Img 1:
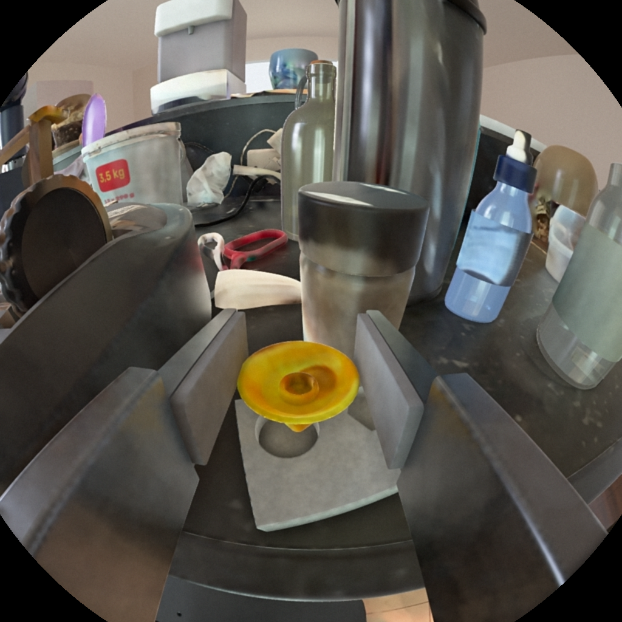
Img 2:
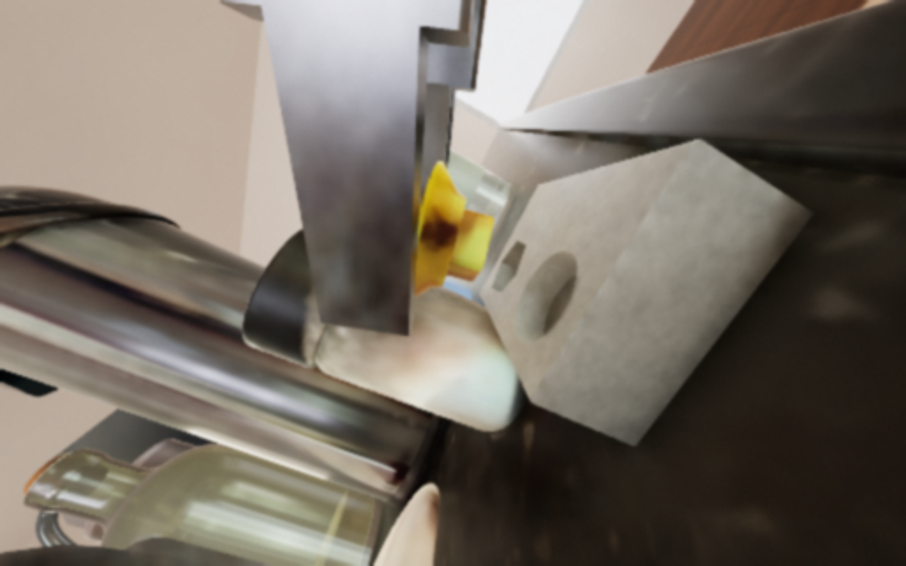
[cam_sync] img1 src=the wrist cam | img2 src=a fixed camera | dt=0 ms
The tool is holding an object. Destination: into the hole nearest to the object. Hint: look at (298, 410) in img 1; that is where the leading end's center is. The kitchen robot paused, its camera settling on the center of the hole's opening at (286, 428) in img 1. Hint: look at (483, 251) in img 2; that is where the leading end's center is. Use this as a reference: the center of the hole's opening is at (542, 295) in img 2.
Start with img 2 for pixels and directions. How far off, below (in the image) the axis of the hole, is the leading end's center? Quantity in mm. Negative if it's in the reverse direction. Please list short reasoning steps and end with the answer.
Leading end at (483, 251), hole at (542, 295)
Gap along the axis ≈ 18.6 mm
Pushed straight in, it lands at (542, 281)
Its miss has a component of 13.4 px up in the image
Scale that way ≈ 3.72 px/mm
Offset = 13.4 / 3.72 = 3.6 mm
=> -3.6
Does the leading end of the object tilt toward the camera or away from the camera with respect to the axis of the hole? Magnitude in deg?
4 degrees toward
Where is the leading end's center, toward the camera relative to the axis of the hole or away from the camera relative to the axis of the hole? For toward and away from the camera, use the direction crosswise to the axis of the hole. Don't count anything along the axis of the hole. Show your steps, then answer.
Img 2: leading end at (483, 251), hole at (542, 295)
Img 1: leading end at (298, 410), hole at (286, 428)
Let g be the gap along the axis, d the offset away from img 2's camera, and s the offset downward in img 2
s ≈ -3.6 mm
In img 2 it looks 18.6 mm out along the axis: 0.9 g + 0.43 d + 0.01 s = 18.6
In img 1 it looks 4.8 mm across the axis (right is positive): 0.98 d - 0.19 s = 4.8
Solving: g = 18.7 mm, d = 4.2 mm
=> Away
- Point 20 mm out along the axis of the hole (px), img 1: (283, 403)
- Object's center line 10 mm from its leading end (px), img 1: (298, 390)
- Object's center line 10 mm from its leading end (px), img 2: (447, 241)
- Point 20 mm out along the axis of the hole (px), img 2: (475, 263)
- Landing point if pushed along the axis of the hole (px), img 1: (299, 433)
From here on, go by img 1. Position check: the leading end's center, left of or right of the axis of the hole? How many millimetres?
5.0 mm right
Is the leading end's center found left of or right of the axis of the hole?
Right
